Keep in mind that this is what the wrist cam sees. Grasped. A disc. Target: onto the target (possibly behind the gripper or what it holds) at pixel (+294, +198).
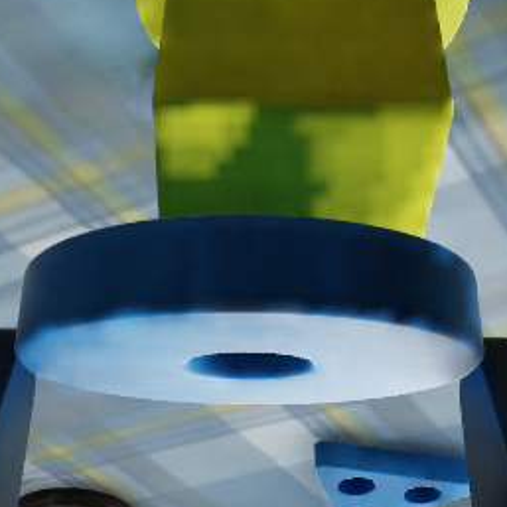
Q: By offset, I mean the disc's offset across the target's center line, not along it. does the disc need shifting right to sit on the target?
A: yes

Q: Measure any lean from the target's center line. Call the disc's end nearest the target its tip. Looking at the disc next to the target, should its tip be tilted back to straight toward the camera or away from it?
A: Its tip should be tilted back away from the camera.
